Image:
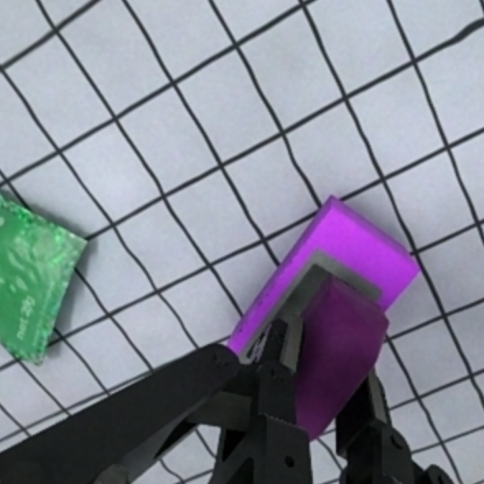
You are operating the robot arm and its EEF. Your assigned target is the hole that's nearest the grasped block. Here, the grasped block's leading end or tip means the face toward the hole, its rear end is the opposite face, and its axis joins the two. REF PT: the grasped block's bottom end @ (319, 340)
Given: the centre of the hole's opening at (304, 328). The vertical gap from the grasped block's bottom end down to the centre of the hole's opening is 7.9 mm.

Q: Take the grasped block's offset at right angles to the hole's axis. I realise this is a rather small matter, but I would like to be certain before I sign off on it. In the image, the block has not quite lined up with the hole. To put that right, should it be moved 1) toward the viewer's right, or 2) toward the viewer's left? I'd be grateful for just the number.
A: 2
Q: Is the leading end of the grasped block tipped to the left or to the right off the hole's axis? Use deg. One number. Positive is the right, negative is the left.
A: -4
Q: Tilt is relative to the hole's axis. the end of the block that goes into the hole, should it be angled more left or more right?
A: right
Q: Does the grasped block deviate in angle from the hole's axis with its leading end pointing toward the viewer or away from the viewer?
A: Away
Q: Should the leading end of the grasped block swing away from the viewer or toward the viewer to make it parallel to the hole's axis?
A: Toward
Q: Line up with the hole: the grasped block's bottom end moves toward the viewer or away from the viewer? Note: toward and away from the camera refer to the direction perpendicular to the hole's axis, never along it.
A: Toward
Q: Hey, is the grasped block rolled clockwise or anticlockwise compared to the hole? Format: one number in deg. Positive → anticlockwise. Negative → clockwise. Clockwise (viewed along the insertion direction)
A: 1
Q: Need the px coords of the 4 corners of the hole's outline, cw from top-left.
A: (314, 261), (369, 298), (295, 387), (243, 355)
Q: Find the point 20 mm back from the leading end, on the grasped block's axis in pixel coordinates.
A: (321, 363)
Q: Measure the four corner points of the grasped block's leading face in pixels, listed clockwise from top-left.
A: (329, 272), (382, 306), (310, 404), (257, 374)
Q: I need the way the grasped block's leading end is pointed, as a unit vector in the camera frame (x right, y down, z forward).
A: [-0.06, -0.18, 0.98]
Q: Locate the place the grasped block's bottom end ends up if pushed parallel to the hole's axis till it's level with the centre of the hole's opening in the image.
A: (319, 332)
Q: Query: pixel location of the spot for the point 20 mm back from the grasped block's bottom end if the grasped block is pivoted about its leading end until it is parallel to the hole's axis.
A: (318, 367)
